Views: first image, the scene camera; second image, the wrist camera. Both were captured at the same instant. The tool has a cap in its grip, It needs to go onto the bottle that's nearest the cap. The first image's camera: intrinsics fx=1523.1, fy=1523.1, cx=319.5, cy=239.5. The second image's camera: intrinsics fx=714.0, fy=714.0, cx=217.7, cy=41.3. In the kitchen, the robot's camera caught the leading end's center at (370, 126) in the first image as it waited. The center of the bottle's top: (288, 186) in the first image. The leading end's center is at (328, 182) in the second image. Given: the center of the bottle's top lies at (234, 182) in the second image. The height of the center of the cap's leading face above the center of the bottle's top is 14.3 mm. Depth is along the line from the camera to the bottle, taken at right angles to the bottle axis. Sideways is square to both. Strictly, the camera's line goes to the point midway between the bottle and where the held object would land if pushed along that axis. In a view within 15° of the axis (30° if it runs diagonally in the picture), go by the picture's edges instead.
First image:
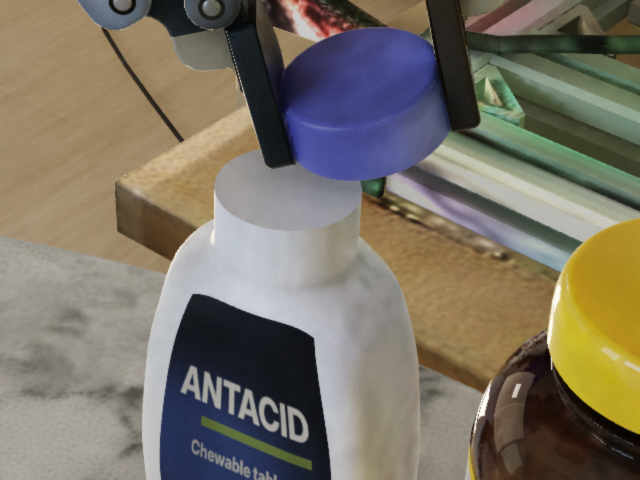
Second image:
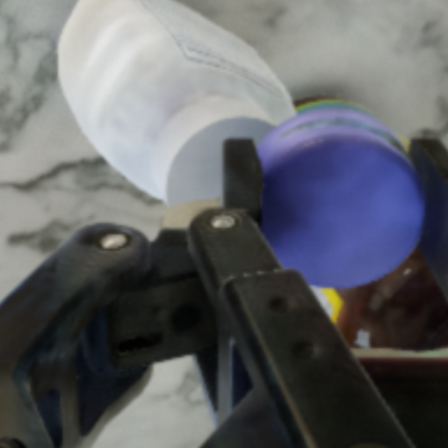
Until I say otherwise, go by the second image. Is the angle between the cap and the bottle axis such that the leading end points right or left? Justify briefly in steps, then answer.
Leading end at (328, 182)
10 mm back along its center line: (335, 207)
If it were straight, that would be at (347, 202)
The difference has a component of 12.0 px left
At about 4.48 px/mm, that's 12.0 / 4.48 = 2.7 mm
Its tail end leans asin(2.7 / 10) = 16° that way, so its leading end points right
Final answer: right
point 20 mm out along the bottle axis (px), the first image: (290, 113)
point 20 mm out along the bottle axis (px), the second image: (260, 223)
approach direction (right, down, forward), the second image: [-0.27, -0.28, 0.92]
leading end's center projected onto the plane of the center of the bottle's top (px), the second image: (305, 156)
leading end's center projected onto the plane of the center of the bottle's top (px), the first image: (367, 177)

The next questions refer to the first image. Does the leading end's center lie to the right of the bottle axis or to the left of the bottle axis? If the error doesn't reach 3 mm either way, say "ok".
right
